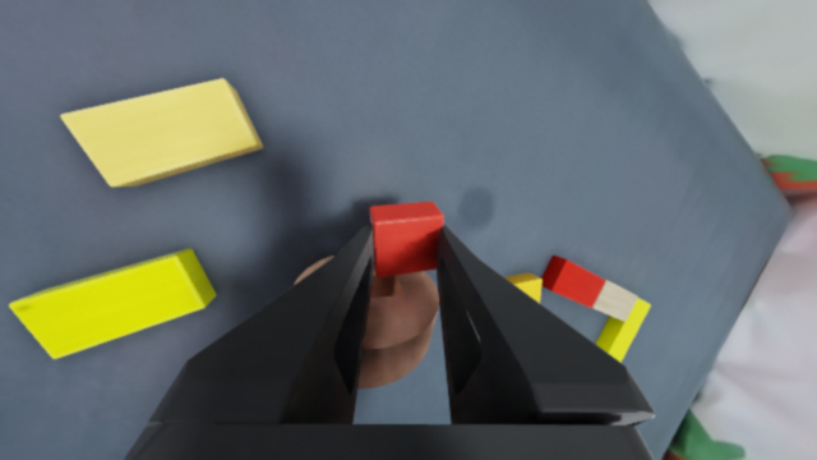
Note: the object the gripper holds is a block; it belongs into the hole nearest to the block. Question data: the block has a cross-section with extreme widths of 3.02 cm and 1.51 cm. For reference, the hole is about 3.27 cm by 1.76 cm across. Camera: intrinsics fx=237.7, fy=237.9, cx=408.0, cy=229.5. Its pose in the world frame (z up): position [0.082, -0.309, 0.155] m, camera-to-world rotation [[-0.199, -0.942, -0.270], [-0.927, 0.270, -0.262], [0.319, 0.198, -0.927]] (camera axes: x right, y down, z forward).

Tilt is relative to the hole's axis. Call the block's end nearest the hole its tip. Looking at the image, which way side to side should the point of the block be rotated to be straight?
Left
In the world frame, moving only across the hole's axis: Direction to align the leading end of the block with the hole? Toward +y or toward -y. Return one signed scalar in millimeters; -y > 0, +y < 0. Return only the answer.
-16
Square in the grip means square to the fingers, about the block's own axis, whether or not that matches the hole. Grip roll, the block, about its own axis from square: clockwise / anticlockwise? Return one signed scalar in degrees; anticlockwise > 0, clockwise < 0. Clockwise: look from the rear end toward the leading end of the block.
+14
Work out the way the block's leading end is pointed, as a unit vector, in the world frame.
[-0.94, 0.12, -0.33]
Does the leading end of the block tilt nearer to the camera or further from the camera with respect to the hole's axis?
further
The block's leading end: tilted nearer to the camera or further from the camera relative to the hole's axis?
further
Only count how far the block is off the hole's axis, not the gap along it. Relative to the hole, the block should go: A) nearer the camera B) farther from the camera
A
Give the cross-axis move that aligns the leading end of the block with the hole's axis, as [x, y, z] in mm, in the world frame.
[5.1, 15.5, -2.7]
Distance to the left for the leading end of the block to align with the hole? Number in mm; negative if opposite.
+16
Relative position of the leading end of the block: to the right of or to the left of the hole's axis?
right
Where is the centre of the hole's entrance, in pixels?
(369, 286)
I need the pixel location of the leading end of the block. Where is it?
(404, 264)
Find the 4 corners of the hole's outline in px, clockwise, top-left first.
(335, 278), (395, 274), (404, 294), (336, 301)
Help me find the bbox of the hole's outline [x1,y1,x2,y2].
[335, 274, 404, 301]
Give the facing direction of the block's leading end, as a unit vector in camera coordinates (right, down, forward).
[-0.03, 0.85, 0.53]
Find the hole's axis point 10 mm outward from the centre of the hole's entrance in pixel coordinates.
(370, 269)
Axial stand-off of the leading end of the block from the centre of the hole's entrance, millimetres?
14 mm
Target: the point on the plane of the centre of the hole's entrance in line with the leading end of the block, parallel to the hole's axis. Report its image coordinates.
(401, 287)
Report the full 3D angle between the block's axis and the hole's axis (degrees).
9
